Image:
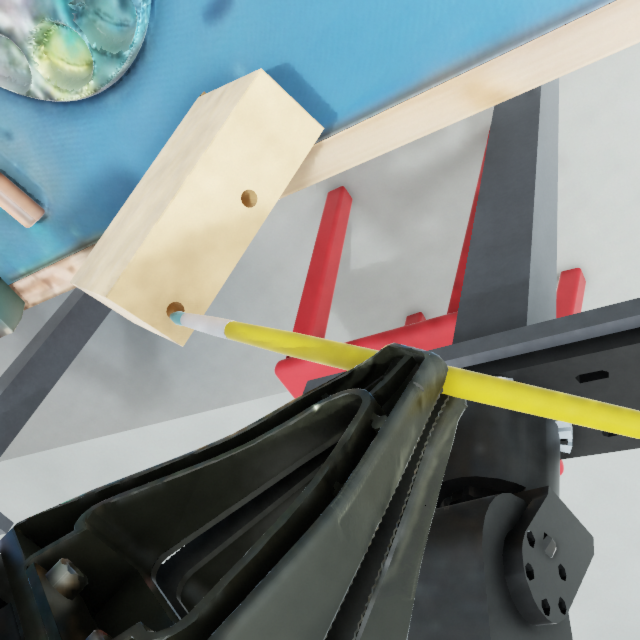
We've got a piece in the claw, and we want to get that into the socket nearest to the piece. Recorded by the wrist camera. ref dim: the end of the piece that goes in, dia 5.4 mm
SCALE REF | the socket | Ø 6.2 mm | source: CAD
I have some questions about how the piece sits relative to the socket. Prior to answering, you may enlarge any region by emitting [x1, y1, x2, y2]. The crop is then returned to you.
[150, 260, 250, 360]
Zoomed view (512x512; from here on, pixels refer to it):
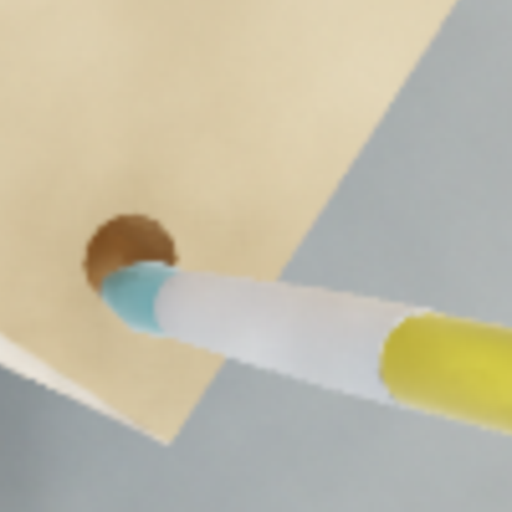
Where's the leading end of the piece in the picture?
[114, 289]
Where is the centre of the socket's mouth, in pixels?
[130, 261]
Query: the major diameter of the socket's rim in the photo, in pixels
97
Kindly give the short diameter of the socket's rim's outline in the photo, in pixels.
91
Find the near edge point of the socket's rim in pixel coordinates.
[86, 245]
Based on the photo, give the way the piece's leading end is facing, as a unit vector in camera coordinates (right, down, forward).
[-0.56, -0.09, 0.83]
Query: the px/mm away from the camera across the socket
14.9
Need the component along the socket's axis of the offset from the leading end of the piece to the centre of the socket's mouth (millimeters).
3.1
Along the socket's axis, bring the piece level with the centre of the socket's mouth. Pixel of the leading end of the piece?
[99, 283]
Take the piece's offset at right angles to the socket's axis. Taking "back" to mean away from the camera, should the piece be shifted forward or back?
back
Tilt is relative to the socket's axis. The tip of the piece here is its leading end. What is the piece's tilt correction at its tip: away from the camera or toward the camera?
The tip needs 2.8° away from the camera.
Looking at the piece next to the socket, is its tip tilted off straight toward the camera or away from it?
Its tip is tilted off toward the camera.
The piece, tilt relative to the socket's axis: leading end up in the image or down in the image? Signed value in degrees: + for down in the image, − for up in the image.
2.9
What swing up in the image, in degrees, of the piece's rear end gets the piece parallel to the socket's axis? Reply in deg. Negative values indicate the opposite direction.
-2.9
